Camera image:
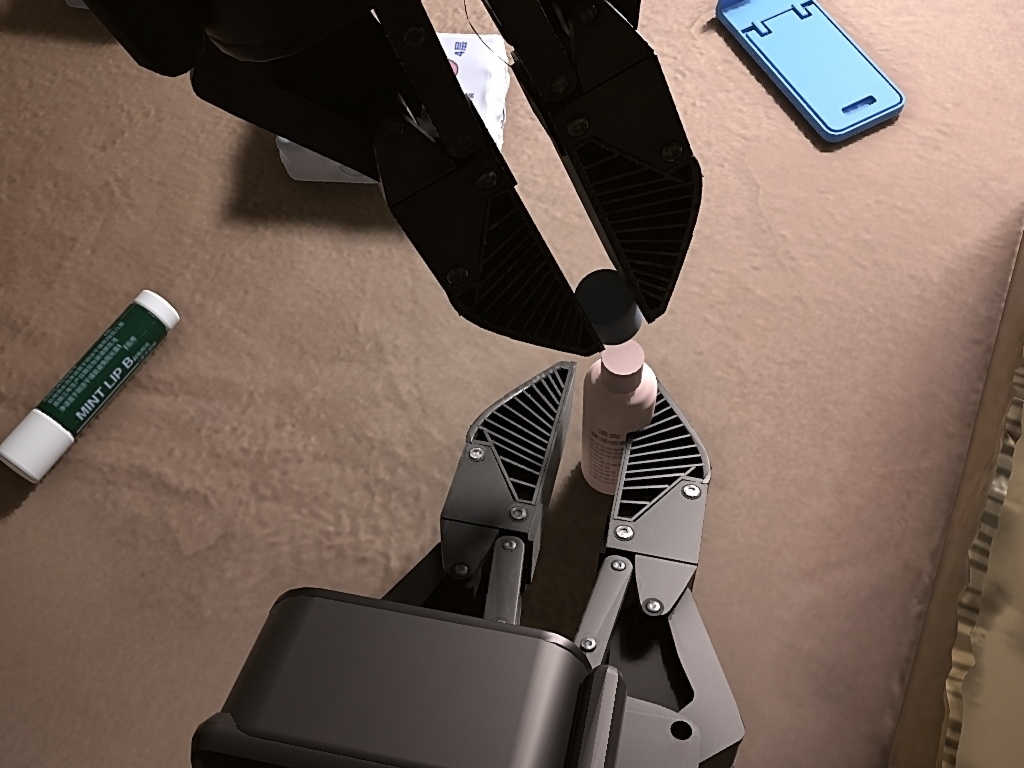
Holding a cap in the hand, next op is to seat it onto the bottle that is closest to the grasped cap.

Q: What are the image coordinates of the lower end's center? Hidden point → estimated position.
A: (614, 320)
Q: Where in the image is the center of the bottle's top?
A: (623, 356)
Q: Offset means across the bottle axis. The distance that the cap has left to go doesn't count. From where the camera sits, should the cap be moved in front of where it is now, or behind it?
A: in front
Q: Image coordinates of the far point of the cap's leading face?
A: (615, 293)
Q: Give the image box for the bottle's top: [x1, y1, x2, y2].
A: [601, 337, 644, 374]
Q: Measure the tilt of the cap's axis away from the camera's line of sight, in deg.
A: 27°
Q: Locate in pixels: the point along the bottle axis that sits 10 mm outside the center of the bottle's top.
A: (624, 336)
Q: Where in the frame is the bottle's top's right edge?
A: (644, 357)
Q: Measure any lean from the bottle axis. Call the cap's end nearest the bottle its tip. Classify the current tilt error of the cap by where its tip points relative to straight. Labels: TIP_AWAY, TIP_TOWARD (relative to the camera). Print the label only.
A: TIP_AWAY
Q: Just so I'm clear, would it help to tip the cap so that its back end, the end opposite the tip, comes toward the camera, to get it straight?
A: No
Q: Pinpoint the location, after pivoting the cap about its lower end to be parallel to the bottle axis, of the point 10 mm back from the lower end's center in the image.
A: (615, 298)
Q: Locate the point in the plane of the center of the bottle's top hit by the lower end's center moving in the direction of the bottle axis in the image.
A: (612, 347)
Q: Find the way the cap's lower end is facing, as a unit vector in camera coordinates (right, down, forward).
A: [0.27, 0.36, 0.89]
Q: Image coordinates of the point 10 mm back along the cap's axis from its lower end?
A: (606, 303)
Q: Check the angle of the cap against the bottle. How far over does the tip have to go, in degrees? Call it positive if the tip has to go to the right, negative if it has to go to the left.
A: -13°
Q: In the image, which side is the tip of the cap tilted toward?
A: Right
